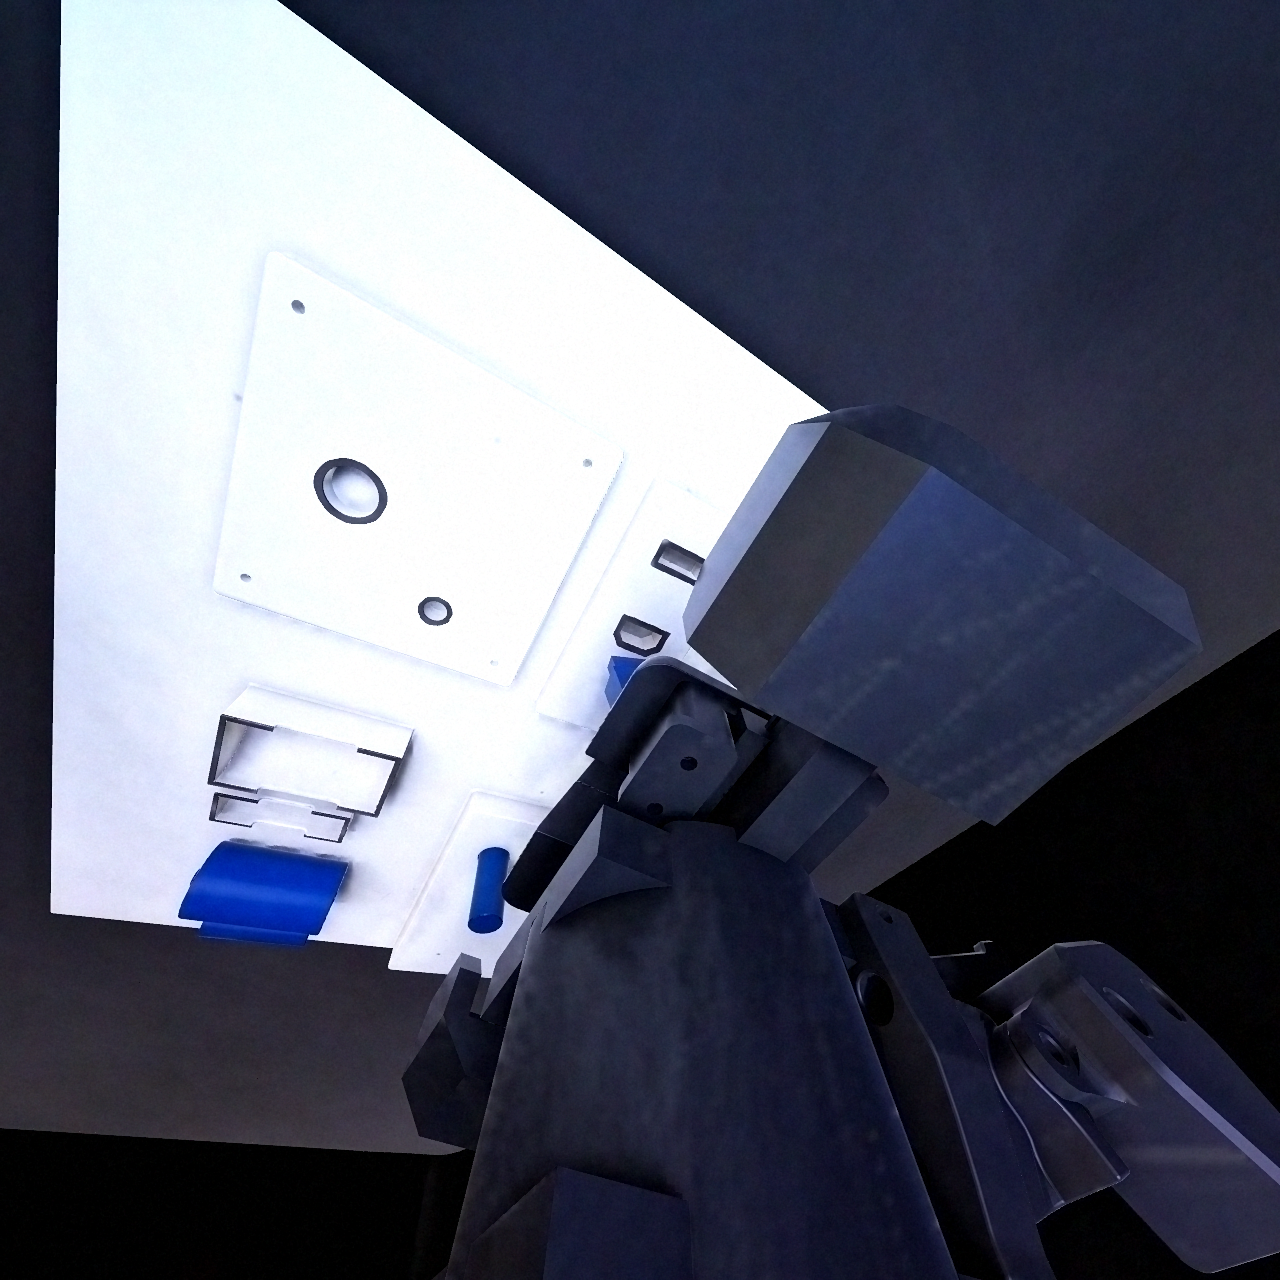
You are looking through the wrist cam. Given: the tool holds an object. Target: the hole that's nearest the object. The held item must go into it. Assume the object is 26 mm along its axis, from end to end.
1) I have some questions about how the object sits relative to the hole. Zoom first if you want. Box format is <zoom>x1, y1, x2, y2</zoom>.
<zoom>540, 590, 700, 750</zoom>
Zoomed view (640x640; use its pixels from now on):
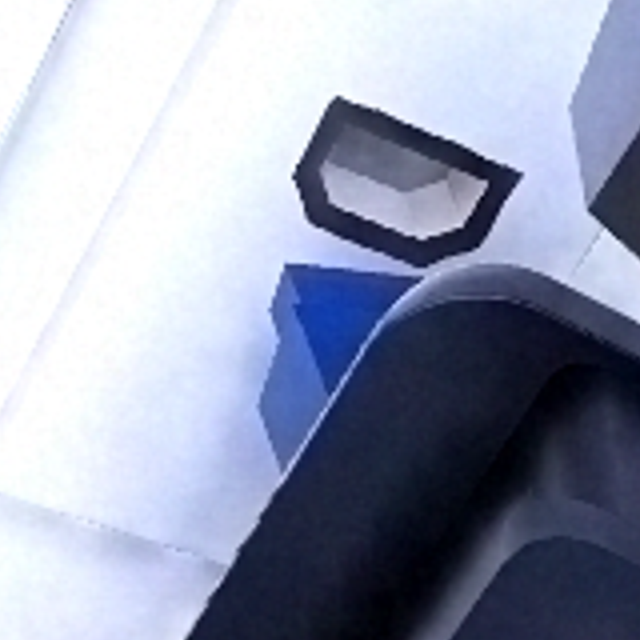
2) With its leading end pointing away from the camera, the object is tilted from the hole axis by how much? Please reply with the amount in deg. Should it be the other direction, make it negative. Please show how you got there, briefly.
If it were straight, the object would be seen about 34° from end-on
It's seen about 39° from end-on
Its back end leans 39 - 34 = 5° further from the camera, so its leading end points nearer to the camera
Final answer: -5
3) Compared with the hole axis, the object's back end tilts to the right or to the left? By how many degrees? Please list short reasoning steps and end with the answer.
Leading end at (352, 303)
10 mm back along its center line: (378, 363)
If it were straight, that would be at (366, 359)
The difference has a component of 10.2 px to the right
At about 10.37 px/mm, that's 10.2 / 10.37 = 1.0 mm
Its back end leans asin(1.0 / 10) = 6° that way, so its leading end points to the left
Final answer: Right, 6 deg
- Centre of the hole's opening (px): (398, 191)
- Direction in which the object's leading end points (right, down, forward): [-0.27, -0.54, 0.80]
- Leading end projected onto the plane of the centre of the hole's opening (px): (329, 214)
